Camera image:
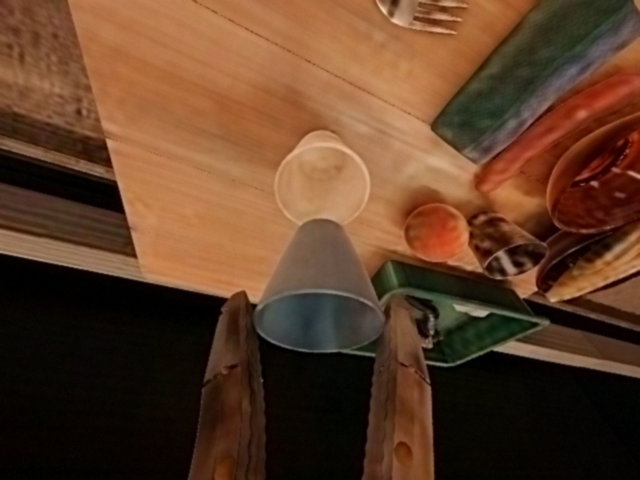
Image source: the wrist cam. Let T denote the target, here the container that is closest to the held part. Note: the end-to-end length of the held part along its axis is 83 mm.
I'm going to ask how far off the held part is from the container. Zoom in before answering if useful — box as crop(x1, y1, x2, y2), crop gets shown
crop(190, 110, 490, 410)
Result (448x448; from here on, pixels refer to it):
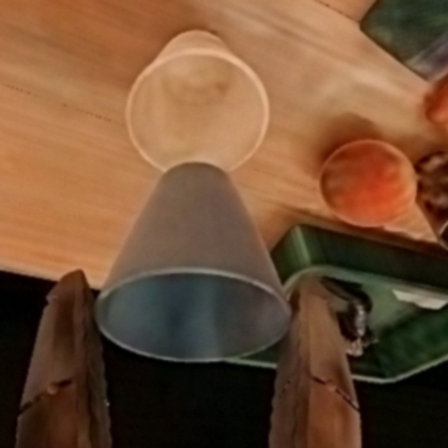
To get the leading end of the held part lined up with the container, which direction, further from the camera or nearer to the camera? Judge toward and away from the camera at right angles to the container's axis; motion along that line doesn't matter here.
Nearer
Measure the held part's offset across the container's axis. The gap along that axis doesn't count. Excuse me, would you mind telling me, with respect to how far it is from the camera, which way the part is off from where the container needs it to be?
Too far from the camera
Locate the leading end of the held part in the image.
(195,192)
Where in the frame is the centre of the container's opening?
(197,124)
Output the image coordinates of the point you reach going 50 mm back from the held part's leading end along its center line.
(193,260)
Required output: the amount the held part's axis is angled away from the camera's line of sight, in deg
42.3 degrees
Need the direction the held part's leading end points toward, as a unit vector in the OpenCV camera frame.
[0.02, -0.68, 0.74]
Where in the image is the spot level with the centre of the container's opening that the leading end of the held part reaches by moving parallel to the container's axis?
(195,160)
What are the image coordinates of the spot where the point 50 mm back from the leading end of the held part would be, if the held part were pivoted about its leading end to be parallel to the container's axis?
(195,260)
